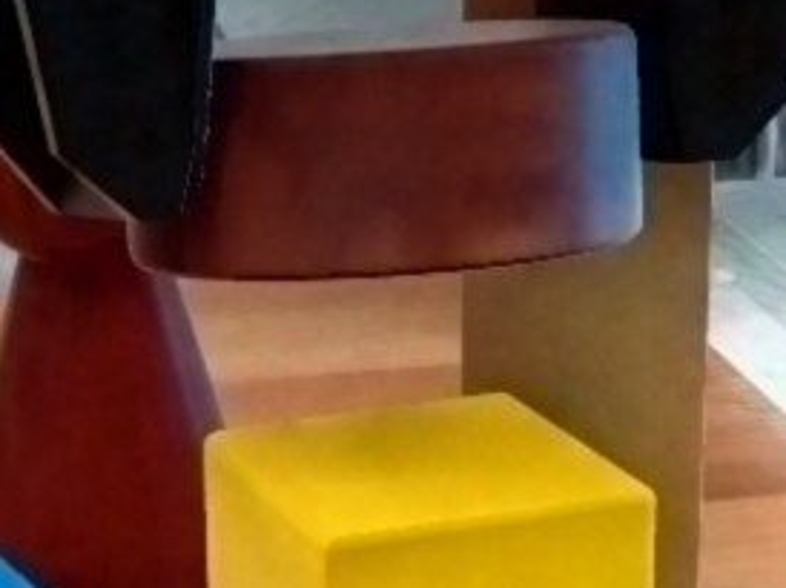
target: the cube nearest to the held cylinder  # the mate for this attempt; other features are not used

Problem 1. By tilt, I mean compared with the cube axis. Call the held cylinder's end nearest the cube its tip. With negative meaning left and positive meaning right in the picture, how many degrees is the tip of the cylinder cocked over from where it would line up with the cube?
3°
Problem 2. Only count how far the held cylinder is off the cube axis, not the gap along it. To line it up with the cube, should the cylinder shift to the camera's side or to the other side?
the camera's side
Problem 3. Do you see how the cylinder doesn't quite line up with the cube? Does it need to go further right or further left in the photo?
It needs to go further right.
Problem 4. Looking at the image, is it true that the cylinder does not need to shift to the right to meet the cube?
No
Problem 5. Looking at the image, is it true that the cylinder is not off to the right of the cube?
Yes
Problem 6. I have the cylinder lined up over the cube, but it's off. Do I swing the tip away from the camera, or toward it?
Away from the camera.
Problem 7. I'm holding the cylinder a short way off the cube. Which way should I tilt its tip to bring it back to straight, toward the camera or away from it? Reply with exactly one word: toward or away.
away
